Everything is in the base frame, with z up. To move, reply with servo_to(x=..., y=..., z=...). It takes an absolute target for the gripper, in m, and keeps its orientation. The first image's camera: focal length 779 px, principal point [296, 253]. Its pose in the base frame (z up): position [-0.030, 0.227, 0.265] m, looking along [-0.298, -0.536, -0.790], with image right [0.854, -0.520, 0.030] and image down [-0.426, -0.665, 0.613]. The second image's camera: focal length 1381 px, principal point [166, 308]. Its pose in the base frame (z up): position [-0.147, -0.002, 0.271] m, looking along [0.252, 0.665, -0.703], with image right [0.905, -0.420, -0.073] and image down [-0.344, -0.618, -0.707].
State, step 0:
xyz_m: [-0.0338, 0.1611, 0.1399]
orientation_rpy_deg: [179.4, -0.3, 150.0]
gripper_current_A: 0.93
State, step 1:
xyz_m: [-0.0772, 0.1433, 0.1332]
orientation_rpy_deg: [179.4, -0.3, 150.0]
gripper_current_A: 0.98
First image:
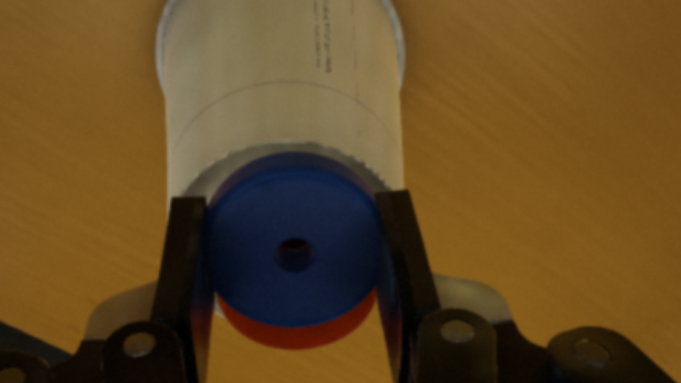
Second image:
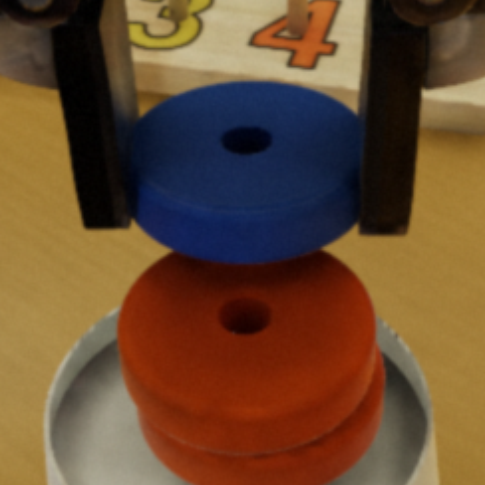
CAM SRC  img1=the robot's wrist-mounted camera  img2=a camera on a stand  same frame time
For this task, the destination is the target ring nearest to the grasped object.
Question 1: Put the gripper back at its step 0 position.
servo_to(x=-0.0338, y=0.1611, z=0.1399)
